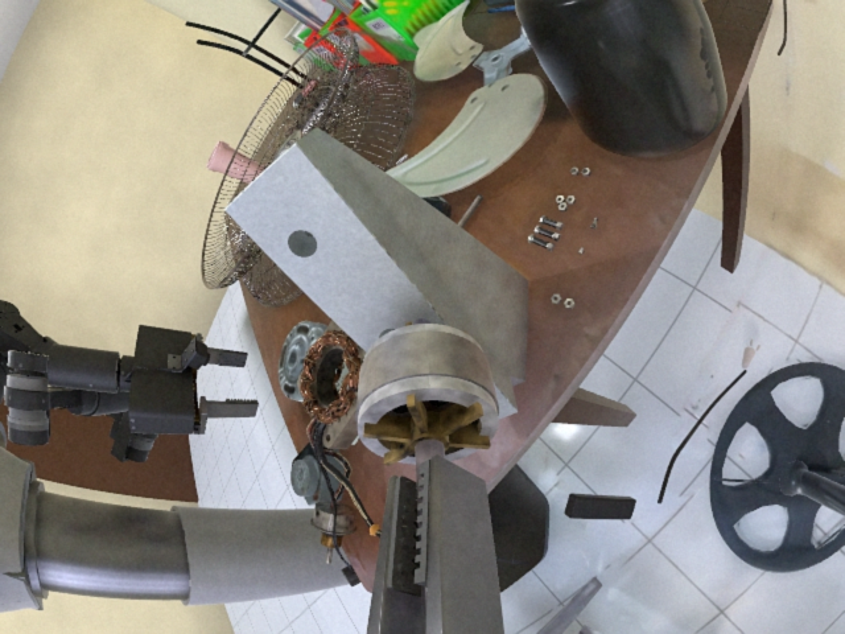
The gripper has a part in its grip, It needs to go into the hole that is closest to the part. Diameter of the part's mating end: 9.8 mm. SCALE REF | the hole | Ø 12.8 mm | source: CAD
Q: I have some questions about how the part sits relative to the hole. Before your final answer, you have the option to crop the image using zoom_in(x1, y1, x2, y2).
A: zoom_in(340, 240, 500, 400)
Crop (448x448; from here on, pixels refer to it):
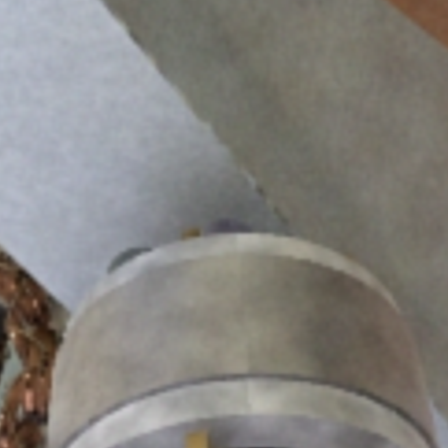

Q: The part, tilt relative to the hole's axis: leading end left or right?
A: left

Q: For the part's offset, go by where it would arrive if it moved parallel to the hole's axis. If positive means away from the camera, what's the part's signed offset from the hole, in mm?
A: -10 mm

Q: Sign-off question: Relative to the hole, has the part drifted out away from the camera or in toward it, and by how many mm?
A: In toward the camera, 10 mm
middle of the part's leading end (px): (227, 242)
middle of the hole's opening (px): (145, 275)
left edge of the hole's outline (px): (107, 273)
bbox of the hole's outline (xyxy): [107, 246, 182, 302]
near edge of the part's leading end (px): (229, 218)
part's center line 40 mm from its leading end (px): (239, 434)
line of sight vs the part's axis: 41.3°
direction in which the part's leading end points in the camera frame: [-0.04, -0.64, 0.77]
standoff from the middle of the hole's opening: 2 mm
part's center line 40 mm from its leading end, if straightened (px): (229, 433)
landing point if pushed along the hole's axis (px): (227, 232)
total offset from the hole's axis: 17 mm
